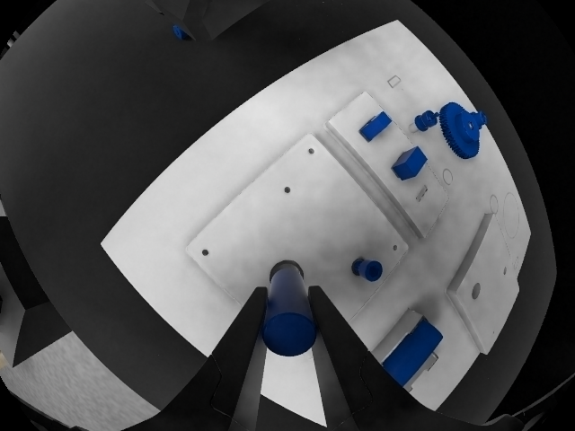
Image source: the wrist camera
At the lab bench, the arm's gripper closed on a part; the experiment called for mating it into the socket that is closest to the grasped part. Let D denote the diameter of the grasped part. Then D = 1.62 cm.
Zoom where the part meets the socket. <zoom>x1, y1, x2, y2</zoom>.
<zoom>230, 220, 350, 340</zoom>
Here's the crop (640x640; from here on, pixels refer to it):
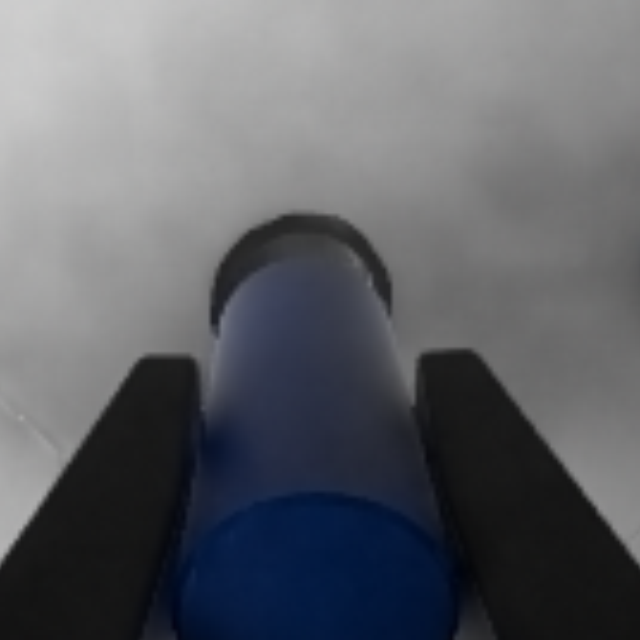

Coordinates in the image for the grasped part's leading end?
[305, 338]

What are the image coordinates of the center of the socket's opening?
[301, 305]

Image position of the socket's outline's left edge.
[226, 308]

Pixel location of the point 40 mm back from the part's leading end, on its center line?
[313, 545]

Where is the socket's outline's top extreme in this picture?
[301, 231]

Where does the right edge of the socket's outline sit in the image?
[375, 302]

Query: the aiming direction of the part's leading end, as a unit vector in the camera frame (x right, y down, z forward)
[-0.01, -0.04, 1.00]

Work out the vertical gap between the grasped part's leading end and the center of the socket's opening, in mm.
24.7 mm

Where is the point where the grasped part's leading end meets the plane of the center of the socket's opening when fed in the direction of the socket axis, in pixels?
[264, 288]

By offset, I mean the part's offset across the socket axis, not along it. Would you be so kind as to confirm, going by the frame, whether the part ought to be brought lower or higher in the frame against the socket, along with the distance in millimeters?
Lower, 2.2 mm

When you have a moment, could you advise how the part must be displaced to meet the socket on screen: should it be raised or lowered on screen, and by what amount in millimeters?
Lowered, 2.2 mm

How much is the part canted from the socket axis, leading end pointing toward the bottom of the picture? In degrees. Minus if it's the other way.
-6

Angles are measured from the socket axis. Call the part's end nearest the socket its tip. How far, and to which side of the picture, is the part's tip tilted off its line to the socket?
10° to the right

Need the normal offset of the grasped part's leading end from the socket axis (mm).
4.8 mm
